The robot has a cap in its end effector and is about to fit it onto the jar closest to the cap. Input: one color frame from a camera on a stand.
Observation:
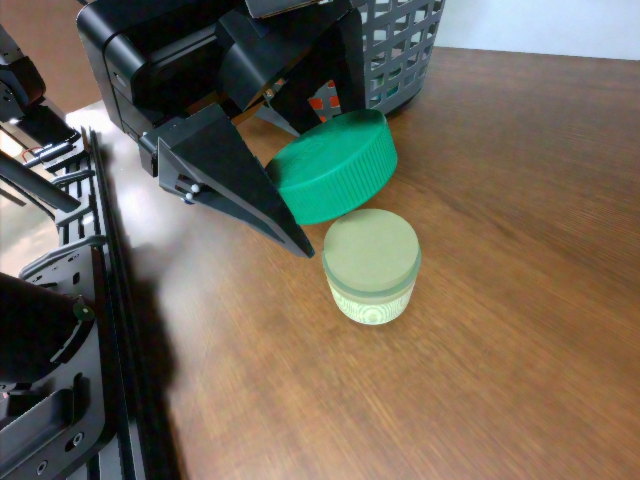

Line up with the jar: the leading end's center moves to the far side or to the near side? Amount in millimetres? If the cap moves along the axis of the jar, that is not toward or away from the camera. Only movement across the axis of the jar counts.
11.4 mm to the near side

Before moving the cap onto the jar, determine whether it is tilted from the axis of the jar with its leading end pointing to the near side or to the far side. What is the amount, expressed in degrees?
10° to the near side

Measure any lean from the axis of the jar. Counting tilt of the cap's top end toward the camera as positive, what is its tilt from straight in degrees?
-10°

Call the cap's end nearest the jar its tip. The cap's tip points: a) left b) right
b

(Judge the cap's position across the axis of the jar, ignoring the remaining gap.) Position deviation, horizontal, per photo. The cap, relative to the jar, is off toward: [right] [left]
Left

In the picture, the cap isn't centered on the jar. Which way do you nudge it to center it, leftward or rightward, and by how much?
Rightward, 17.0 mm
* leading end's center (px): (332, 180)
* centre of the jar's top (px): (368, 242)
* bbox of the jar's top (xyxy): [323, 208, 418, 284]
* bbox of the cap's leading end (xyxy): [279, 143, 397, 225]
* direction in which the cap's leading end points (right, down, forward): [0.44, 0.66, 0.61]
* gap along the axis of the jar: 44.0 mm
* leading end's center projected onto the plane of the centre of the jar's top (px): (341, 231)
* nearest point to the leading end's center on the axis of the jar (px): (367, 190)
